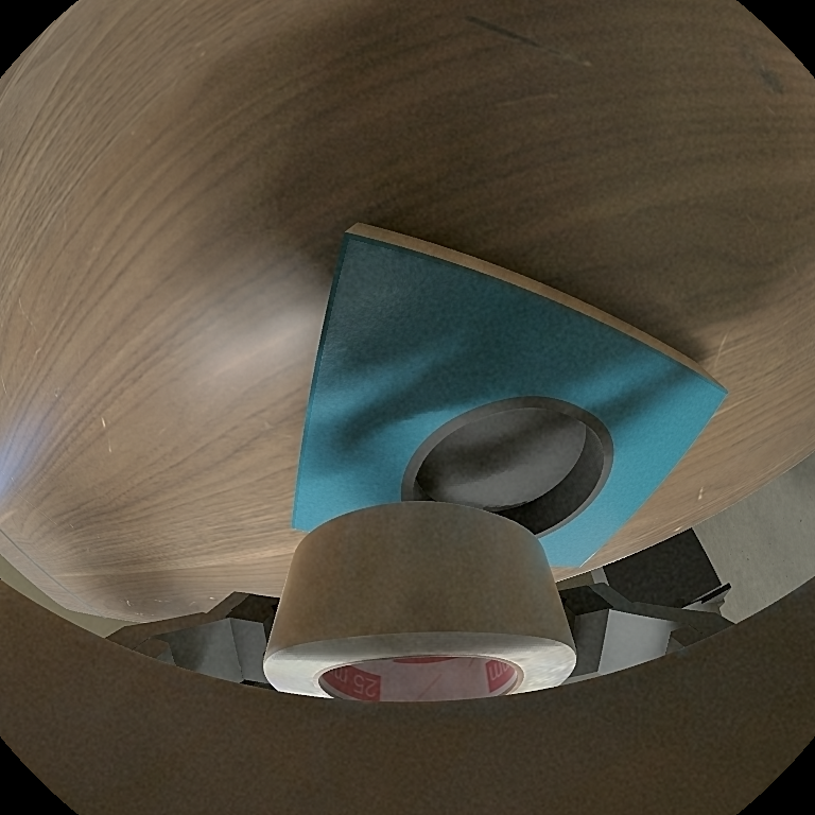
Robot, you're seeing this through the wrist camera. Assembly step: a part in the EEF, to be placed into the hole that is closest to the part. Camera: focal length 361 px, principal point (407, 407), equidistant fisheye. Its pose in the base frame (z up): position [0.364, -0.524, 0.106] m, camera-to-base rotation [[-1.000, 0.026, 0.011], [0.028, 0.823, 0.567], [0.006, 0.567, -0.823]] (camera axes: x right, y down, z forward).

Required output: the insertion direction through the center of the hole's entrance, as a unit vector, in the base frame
[0.00, 0.00, -1.00]
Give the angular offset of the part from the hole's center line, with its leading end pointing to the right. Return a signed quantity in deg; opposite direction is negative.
-1
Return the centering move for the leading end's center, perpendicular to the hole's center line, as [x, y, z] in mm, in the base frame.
[-33.3, 4.0, 0.0]
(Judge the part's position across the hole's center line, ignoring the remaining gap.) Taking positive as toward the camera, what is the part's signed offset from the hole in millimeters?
+10.2 mm
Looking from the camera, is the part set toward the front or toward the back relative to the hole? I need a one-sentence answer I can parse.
It is set toward the front.
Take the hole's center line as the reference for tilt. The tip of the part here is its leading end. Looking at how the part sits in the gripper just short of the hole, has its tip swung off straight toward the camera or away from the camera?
Its tip has swung 7° away from the camera.
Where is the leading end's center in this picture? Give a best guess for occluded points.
(418, 592)
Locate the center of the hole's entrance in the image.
(511, 489)
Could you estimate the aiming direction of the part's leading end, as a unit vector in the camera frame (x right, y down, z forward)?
[0.00, -0.46, 0.89]
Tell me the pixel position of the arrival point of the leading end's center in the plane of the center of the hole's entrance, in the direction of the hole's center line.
(415, 486)
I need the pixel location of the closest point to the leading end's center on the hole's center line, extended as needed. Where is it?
(538, 588)
